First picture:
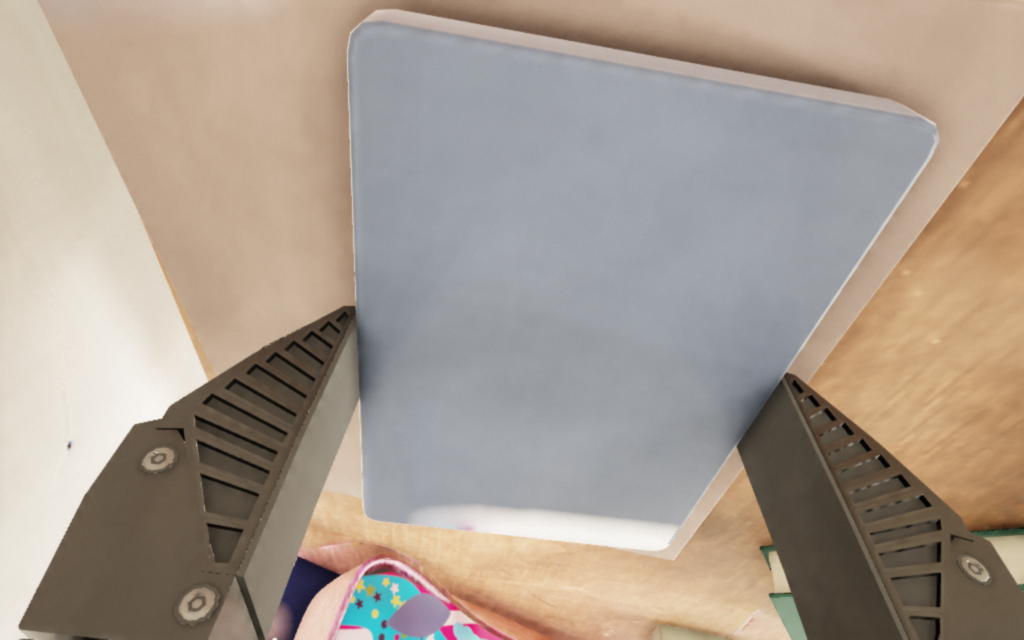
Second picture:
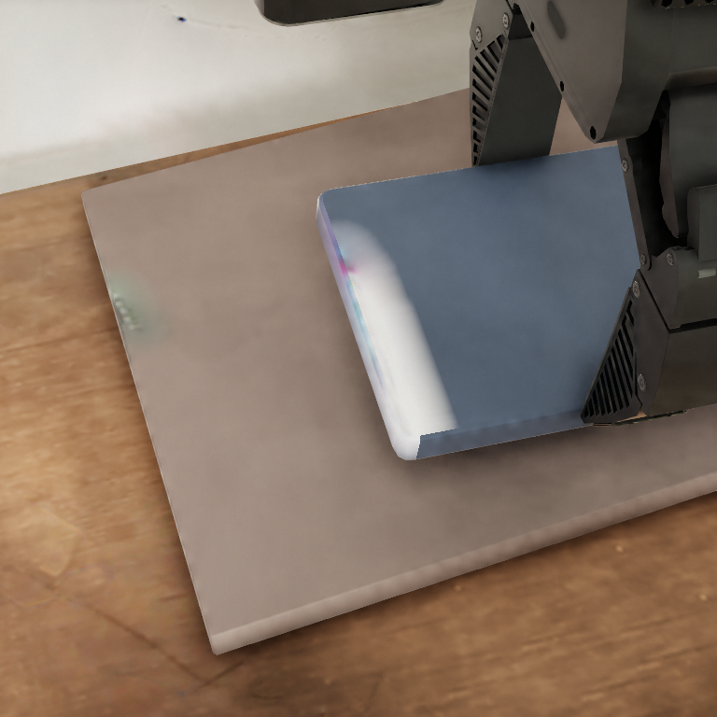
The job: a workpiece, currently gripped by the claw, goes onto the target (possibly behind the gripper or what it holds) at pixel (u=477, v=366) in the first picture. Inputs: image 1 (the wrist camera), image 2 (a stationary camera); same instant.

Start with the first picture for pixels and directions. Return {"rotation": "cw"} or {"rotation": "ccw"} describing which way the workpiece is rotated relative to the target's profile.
{"rotation": "cw"}

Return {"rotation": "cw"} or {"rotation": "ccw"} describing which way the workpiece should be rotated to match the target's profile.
{"rotation": "ccw"}

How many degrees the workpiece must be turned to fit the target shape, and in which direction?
3° counterclockwise

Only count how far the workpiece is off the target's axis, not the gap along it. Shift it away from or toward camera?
Away

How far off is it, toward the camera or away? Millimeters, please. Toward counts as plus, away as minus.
+31.1 mm

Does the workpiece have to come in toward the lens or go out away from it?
out

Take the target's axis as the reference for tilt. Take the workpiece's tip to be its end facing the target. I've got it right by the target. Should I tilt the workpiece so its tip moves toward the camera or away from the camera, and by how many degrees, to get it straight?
Tip toward the camera, 6°

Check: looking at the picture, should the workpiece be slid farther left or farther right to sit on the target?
Farther left

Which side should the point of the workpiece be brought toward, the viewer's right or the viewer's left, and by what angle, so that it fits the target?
The viewer's right, 6°

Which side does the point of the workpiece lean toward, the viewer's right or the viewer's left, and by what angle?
The viewer's left, 6°

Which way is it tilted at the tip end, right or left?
left
